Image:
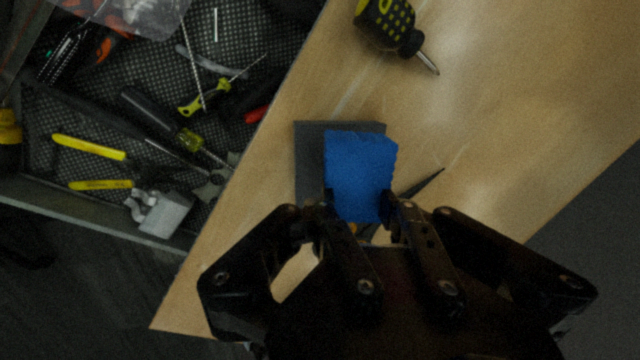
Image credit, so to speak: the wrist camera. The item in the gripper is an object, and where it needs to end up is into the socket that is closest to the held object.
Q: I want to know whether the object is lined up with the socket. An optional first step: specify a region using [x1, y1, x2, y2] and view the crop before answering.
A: [240, 60, 410, 230]
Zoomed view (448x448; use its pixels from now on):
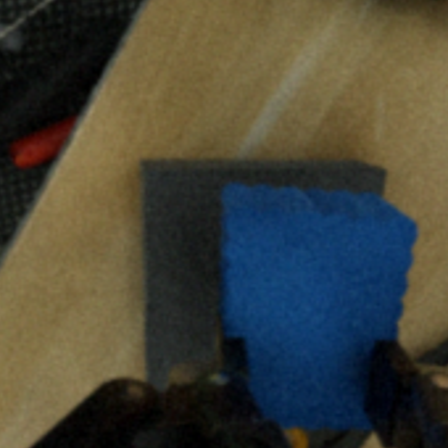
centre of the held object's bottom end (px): x=293, y=287
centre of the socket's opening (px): x=281, y=296
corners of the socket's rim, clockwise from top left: x=218, y=208, x=356, y=205, x=334, y=370, x=213, y=379
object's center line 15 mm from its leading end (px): x=300, y=306
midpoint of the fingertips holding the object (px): x=294, y=340
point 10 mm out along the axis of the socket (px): x=290, y=306
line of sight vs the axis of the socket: 28°
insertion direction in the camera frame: [-0.18, -0.40, 0.90]
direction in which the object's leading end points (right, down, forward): [-0.01, -0.41, 0.91]
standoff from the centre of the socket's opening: 29.3 mm
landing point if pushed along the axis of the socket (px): x=266, y=259
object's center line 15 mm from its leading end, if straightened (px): x=310, y=306
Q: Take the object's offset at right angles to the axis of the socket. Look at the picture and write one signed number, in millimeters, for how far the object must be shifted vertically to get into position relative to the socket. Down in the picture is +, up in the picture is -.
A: +14.8 mm
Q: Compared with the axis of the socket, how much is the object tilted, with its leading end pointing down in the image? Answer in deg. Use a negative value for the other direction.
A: 0
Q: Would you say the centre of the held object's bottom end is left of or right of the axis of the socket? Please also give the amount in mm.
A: 6.5 mm left
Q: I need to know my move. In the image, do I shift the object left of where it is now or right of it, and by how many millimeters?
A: Right of it, 6.5 mm
